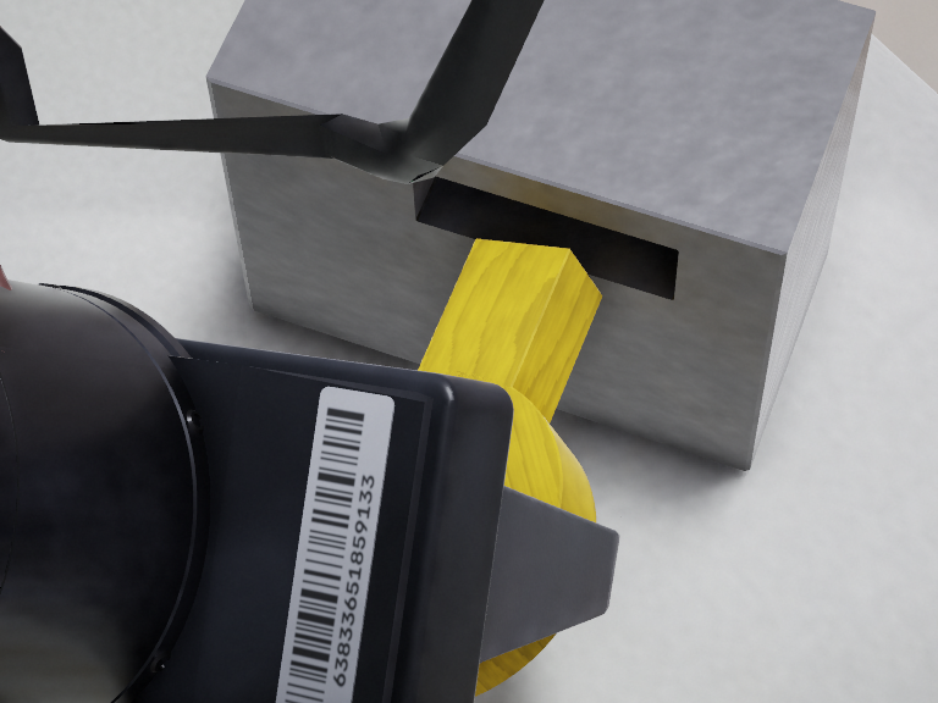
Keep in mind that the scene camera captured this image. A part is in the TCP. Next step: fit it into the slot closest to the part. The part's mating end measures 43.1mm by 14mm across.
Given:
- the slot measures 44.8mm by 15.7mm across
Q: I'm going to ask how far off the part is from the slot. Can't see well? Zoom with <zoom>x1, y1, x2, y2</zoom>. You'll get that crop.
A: <zoom>270, 30, 750, 510</zoom>
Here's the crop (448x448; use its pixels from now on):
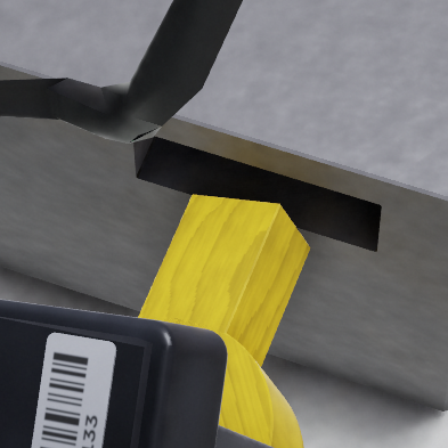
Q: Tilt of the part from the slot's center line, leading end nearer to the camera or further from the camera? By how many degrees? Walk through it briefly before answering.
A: Leading end at (251, 220)
10 mm back along its center line: (230, 269)
If it were straight, that would be at (231, 267)
The difference has a component of 1.9 px further from the camera
At about 2.73 px/mm, that's 1.9 / 2.73 = 0.7 mm
Its rear end leans asin(0.7 / 10) = 4° that way, so its leading end points nearer to the camera
Final answer: 4 degrees nearer
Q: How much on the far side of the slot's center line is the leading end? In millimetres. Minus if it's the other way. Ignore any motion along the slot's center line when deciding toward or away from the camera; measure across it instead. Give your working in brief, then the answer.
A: Leading end at (251, 220), slot at (255, 191)
Gap along the axis ≈ 3.6 mm
Pushed straight in, it lands at (258, 203)
Its miss has a component of 10.4 px further from the camera
Scale that way ≈ 2.86 px/mm
Offset = 10.4 / 2.86 = 3.6 mm
Final answer: 3.6
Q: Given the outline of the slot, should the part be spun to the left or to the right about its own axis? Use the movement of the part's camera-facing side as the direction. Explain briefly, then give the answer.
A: Across its leading end, its midline runs from (208, 215) to (296, 225)
Matched to the slot, that would run from (203, 204) to (300, 236)
So it's rolled about 24° to the left
Final answer: right
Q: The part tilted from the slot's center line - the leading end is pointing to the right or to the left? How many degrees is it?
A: 0 degrees
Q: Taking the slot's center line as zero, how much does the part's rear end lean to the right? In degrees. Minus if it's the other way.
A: 0
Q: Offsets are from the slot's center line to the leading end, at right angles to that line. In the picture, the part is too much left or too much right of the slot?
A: Too much right
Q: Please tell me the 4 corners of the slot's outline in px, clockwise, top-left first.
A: (132, 129), (381, 205), (377, 252), (135, 177)
